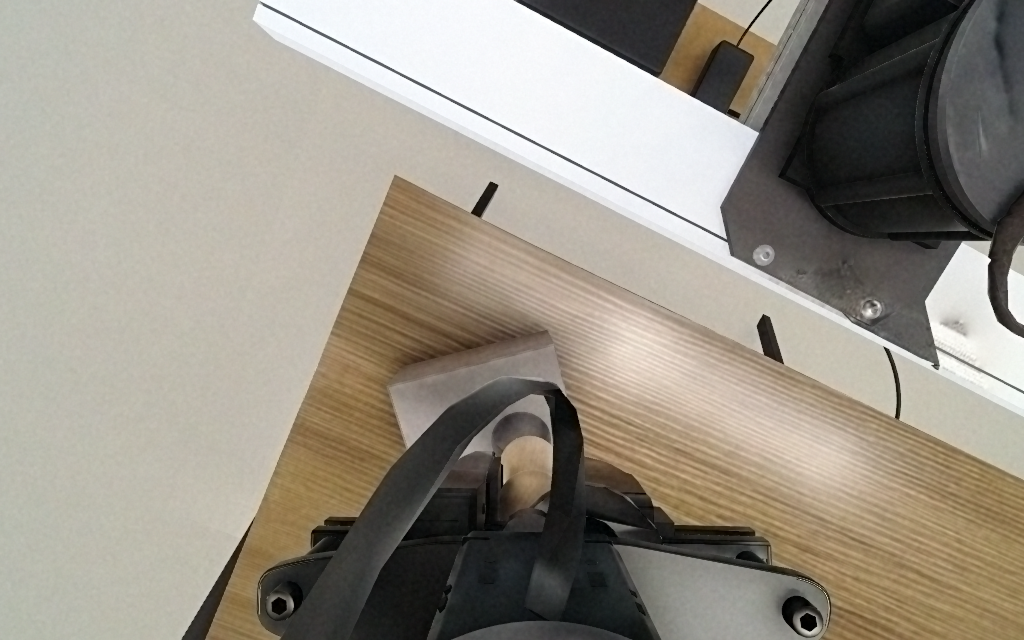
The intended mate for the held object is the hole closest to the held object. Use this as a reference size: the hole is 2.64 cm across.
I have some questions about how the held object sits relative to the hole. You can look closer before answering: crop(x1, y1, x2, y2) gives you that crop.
crop(390, 350, 680, 640)
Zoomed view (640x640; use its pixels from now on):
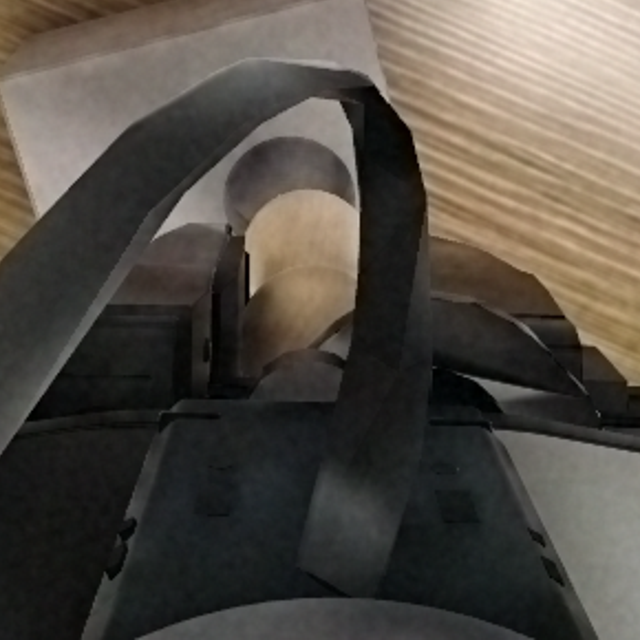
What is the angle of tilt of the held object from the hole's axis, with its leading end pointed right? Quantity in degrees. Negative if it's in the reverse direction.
+1
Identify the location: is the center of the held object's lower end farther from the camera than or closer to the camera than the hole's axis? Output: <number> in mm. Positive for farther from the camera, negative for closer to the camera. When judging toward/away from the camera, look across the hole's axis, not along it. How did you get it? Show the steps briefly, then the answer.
Leading end at (308,256), hole at (289,198)
Gap along the axis ≈ 16.6 mm
Pushed straight in, it lands at (303,215)
Its miss has a component of 17.8 px farther from the camera
Scale that way ≈ 4.68 px/mm
Offset = 17.8 / 4.68 = 3.8 mm
Answer: +3.8
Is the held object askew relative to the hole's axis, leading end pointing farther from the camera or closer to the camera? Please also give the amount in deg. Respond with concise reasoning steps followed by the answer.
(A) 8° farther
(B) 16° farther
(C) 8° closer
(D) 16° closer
Leading end at (308,256)
30 mm back along its center line: (310,302)
If it were straight, that would be at (319,355)
The difference has a component of 48.7 px closer to the camera
At about 5.98 px/mm, that's 48.7 / 5.98 = 8.1 mm
Its back end leans asin(8.1 / 30) = 16° that way, so its leading end points farther from the camera
Answer: B
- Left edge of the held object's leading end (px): (241,263)
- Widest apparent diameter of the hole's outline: 132 px
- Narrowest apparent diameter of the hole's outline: 123 px
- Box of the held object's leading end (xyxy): [241, 189, 374, 325]
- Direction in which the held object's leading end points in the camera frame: [0.03, 0.10, 0.99]
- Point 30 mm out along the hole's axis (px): (296,277)
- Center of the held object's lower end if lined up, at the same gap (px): (292,239)
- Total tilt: 16°
